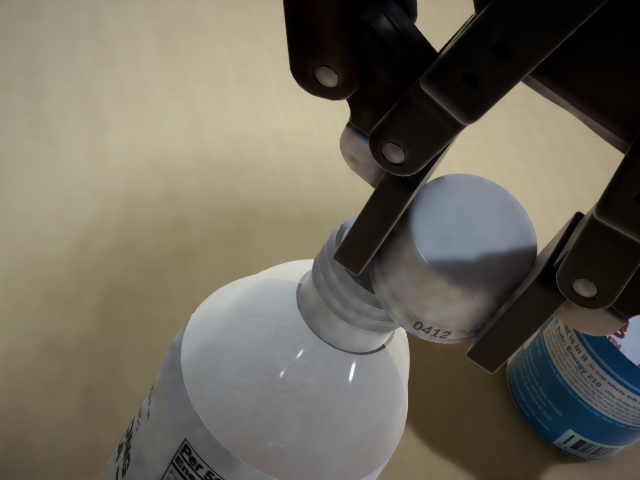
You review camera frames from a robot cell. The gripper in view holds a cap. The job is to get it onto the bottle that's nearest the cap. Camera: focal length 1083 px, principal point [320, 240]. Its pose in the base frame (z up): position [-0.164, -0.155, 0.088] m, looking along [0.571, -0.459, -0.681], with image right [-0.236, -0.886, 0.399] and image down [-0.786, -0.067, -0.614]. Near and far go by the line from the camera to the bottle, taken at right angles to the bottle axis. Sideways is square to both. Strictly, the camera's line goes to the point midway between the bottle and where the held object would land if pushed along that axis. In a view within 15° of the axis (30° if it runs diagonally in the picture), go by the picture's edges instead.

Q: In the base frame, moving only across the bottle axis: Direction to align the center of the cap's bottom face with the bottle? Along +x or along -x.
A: +x
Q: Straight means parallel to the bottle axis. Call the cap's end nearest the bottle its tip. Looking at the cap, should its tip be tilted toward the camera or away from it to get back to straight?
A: toward
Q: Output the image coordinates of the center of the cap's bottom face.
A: [436, 278]
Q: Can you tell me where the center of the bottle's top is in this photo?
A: [384, 257]
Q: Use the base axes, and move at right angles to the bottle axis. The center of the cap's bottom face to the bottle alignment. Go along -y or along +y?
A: +y
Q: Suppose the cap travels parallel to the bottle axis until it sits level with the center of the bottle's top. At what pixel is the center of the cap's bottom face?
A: [426, 290]
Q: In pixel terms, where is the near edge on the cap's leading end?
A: [400, 327]
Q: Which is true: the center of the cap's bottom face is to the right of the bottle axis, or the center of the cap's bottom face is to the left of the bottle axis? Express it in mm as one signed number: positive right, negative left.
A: 12.6
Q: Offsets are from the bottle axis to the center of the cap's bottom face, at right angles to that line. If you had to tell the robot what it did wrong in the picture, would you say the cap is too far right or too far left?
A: I'd say it's too far right.
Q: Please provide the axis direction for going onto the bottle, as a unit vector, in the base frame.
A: [0.00, 0.00, -1.00]
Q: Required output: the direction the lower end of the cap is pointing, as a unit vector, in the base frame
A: [0.19, -0.20, -0.96]
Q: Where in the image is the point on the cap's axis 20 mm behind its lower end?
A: [468, 238]
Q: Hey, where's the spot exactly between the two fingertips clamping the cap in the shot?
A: [429, 288]
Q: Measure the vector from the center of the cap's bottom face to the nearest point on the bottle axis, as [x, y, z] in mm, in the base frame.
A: [9.1, 8.7, 0.0]
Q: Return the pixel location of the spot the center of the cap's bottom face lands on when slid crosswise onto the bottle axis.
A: [393, 244]
